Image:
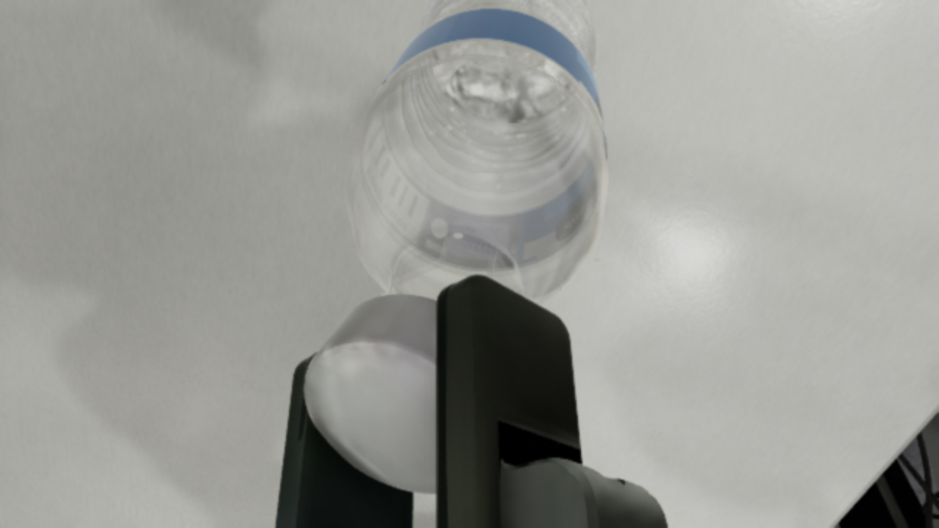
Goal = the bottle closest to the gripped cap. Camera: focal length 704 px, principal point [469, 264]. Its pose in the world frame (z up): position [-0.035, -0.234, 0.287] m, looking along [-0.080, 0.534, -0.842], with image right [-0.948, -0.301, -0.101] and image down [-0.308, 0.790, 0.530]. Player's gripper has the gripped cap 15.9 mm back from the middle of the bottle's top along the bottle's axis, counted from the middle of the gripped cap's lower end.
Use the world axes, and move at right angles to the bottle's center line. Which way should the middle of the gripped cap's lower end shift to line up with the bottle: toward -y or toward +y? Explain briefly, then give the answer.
Move to the right ≈ 2.0 mm, along [-0.99, -0.11, 0.00]
Move away from the viewer ≈ 1.6 mm, along [-0.11, 0.99, 0.00]
y: 2.0 × -0.11 + 1.6 × 0.99 = 1.4 mm
Final answer: +y
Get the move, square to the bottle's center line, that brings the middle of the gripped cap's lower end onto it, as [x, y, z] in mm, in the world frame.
[-2.2, 1.3, 0.0]
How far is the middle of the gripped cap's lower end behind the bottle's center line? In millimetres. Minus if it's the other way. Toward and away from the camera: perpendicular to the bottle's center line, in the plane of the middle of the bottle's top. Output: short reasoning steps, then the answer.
Leading end at [425, 369], bottle at [449, 319]
Gap along the axis ≈ 15.9 mm
Pushed straight on, it lands at [439, 309]
Its miss has a component of 7.2 px toward the viewer
Scale that way ≈ 4.59 px/mm
Offset = 7.2 / 4.59 = 1.6 mm
Final answer: -1.6
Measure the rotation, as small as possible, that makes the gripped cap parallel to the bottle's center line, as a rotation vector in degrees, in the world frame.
[6, -12, 0]
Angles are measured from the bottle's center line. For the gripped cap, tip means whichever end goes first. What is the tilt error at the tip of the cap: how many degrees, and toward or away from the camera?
4° toward the camera
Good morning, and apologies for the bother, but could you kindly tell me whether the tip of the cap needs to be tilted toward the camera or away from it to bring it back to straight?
Away
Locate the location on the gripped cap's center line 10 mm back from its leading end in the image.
[399, 415]
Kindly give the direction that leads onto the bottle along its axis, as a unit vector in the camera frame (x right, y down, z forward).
[0.10, -0.53, 0.84]
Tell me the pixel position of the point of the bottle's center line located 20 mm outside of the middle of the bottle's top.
[432, 398]
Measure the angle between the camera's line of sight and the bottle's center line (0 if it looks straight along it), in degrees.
37°
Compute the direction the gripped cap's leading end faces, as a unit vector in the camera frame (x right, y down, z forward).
[0.32, -0.53, 0.79]
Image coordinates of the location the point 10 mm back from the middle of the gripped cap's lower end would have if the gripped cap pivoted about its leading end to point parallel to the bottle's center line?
[414, 415]
